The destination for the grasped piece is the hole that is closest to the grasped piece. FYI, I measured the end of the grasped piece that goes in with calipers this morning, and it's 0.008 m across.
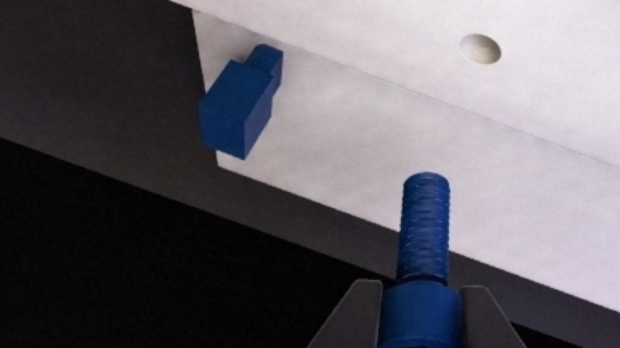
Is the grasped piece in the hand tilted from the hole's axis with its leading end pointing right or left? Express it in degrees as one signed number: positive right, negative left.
-14

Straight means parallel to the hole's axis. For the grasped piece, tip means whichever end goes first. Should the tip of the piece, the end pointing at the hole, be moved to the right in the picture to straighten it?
Yes

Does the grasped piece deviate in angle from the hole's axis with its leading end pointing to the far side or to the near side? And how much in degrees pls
7° to the far side

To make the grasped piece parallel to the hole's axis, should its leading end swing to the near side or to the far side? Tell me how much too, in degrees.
7° to the near side

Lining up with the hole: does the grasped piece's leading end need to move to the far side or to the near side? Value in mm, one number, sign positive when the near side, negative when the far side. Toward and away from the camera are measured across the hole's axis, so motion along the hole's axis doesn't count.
-1.7

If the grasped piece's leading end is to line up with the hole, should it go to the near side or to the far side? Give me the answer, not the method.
Far side
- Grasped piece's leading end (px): (427, 185)
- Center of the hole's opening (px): (479, 49)
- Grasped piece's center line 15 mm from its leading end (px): (422, 266)
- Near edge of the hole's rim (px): (484, 36)
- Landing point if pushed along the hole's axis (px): (478, 43)
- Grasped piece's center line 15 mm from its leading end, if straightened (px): (397, 266)
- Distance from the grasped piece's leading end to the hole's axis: 1.9 mm
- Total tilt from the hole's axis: 16°
